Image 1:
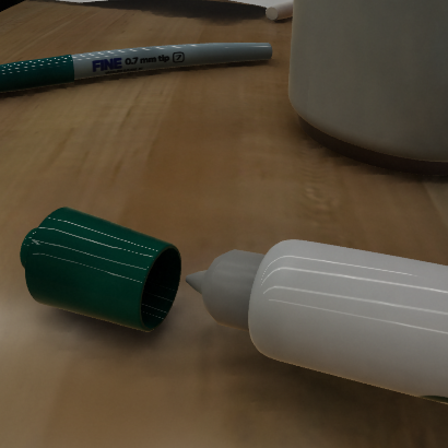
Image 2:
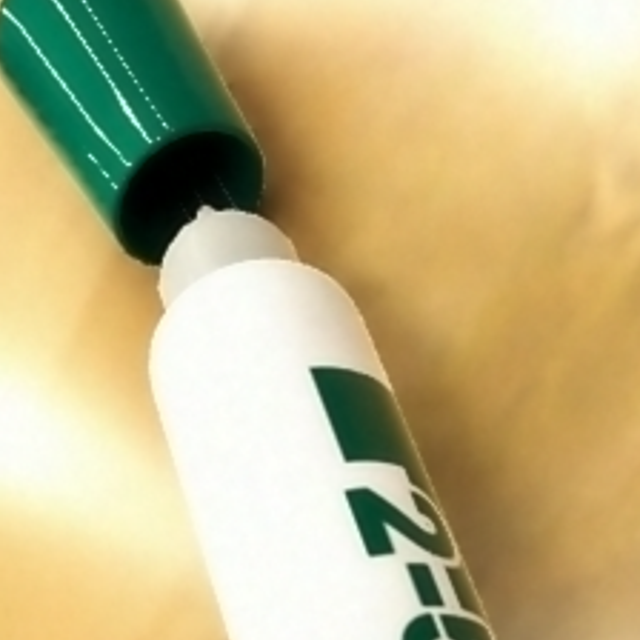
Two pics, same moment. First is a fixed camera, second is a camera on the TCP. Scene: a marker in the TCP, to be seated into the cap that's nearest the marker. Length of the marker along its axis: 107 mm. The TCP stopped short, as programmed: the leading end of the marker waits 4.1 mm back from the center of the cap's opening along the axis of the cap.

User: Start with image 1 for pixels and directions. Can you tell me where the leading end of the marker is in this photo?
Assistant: [187, 278]

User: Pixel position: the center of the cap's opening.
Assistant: [161, 288]

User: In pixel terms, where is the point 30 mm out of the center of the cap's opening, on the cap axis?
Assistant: [339, 343]

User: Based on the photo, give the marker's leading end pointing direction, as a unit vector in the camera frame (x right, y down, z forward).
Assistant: [-0.85, -0.20, 0.49]

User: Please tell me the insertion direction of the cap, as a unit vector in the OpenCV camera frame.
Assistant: [-0.91, -0.29, 0.29]

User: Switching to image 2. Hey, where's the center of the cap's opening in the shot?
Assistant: [191, 200]

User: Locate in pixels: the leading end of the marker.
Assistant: [204, 210]

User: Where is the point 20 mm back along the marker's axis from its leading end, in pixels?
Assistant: [268, 385]

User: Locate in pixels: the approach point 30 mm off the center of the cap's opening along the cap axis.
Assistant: [356, 460]

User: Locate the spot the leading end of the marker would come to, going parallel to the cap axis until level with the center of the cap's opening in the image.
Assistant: [183, 177]

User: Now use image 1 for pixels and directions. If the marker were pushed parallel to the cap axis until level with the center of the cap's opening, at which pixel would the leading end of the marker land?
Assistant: [164, 272]

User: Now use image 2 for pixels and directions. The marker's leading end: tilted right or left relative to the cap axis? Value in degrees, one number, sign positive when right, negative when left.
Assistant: 9

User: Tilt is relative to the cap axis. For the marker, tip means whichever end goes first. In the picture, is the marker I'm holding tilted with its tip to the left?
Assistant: No

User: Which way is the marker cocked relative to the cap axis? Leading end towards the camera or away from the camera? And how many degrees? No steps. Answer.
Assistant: away, 9°

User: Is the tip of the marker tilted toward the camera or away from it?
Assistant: away

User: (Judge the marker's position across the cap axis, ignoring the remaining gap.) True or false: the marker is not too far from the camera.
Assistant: True

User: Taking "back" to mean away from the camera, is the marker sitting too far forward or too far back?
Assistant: too far forward
